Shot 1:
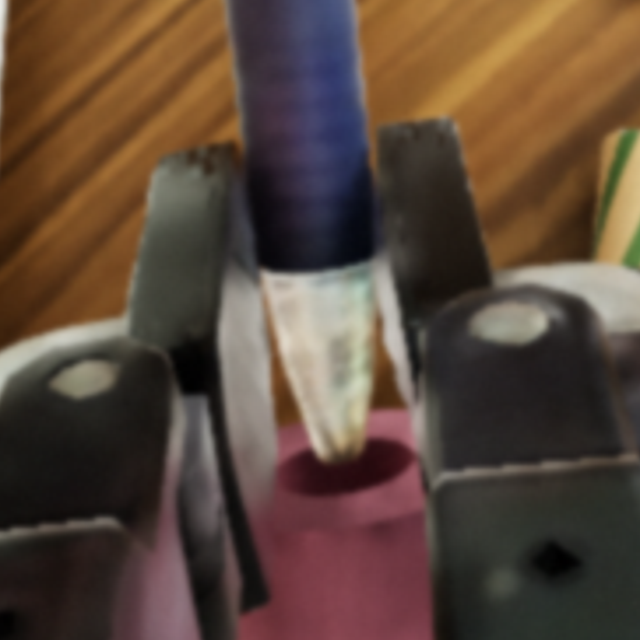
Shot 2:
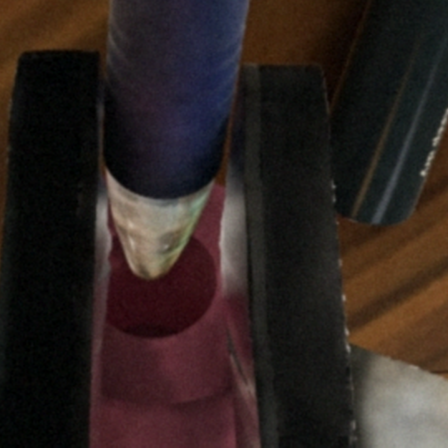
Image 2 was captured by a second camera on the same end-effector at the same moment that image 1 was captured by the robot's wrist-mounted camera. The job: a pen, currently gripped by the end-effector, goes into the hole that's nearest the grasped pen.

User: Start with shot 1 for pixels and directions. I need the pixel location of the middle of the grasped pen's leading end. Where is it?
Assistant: (340, 456)

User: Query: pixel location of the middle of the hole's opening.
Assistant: (344, 465)

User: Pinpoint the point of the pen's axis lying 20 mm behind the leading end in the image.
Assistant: (316, 240)

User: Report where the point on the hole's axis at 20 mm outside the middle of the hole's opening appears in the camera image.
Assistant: (313, 243)

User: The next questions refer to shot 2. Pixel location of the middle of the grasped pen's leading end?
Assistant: (150, 263)

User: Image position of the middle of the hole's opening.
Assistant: (153, 279)

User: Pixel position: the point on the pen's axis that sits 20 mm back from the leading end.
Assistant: (163, 139)

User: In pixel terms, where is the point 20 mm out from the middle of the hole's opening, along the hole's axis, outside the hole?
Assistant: (160, 141)

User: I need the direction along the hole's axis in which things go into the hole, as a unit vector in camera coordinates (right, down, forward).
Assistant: [-0.04, 0.75, 0.66]

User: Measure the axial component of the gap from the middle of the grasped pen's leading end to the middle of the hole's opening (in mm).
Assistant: 0.2

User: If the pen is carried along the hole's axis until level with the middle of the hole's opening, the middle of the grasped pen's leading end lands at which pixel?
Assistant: (150, 265)

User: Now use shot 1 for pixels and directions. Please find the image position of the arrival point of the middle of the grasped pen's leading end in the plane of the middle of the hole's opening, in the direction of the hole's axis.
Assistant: (341, 459)

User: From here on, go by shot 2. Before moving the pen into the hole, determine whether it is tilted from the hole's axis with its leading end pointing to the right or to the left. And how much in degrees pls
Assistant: 2 degrees left

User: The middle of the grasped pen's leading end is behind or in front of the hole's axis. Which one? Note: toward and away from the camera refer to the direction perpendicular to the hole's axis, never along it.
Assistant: Behind

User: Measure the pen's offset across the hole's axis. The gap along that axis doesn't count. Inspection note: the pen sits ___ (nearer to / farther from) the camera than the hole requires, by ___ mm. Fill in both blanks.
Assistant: Farther from, 1.6 mm

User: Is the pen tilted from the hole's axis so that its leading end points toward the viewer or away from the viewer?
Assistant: Away

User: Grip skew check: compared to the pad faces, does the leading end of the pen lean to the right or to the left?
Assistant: Left
